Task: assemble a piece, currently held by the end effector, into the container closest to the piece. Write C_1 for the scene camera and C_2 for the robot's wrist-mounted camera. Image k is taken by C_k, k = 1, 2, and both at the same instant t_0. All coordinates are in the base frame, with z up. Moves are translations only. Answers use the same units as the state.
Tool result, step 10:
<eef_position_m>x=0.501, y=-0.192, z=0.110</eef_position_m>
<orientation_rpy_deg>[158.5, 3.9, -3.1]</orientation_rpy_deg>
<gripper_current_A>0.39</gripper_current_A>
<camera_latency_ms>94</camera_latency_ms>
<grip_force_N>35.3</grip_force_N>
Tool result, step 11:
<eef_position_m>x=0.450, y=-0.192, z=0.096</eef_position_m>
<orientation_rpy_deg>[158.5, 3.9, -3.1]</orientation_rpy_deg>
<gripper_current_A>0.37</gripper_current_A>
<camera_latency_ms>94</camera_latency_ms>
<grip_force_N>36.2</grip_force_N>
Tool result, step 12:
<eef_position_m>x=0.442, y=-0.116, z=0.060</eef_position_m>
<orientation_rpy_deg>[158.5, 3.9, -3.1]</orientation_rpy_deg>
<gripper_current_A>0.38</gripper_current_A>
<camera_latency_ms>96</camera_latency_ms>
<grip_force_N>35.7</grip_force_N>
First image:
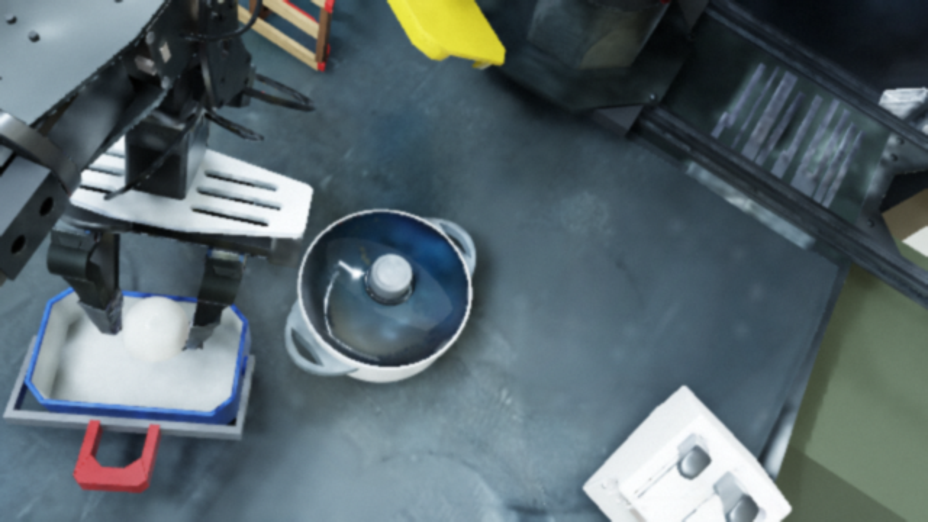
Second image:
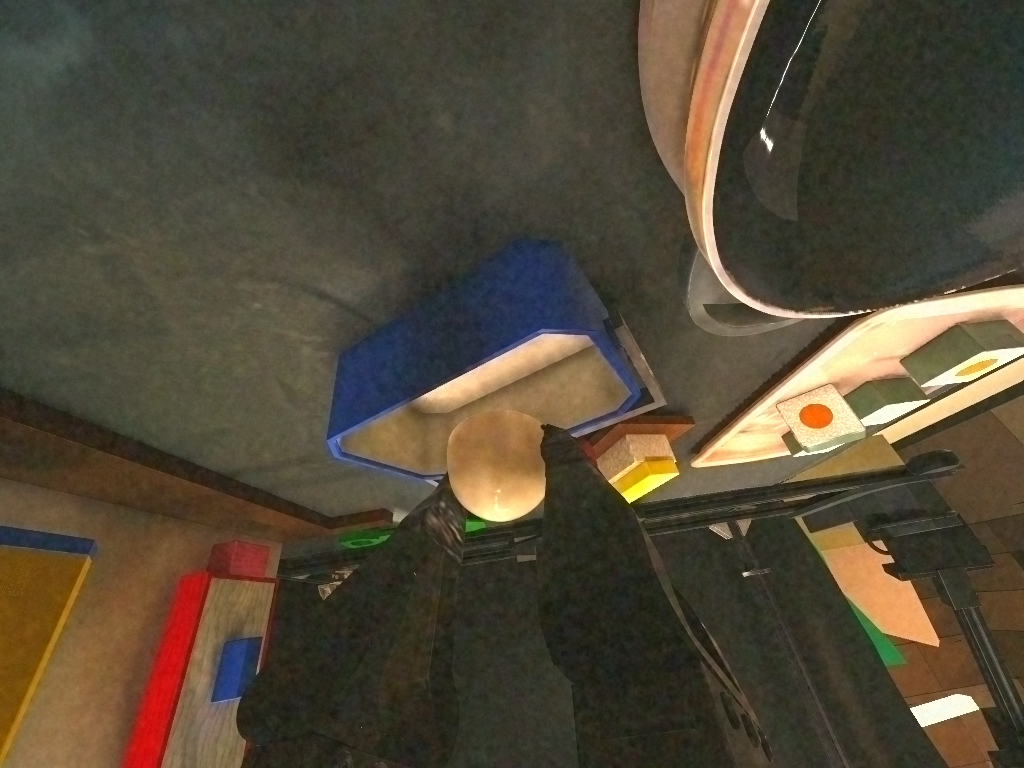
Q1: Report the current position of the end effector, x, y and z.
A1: x=0.442, y=-0.116, z=0.060
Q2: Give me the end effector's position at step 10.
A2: x=0.501, y=-0.192, z=0.110
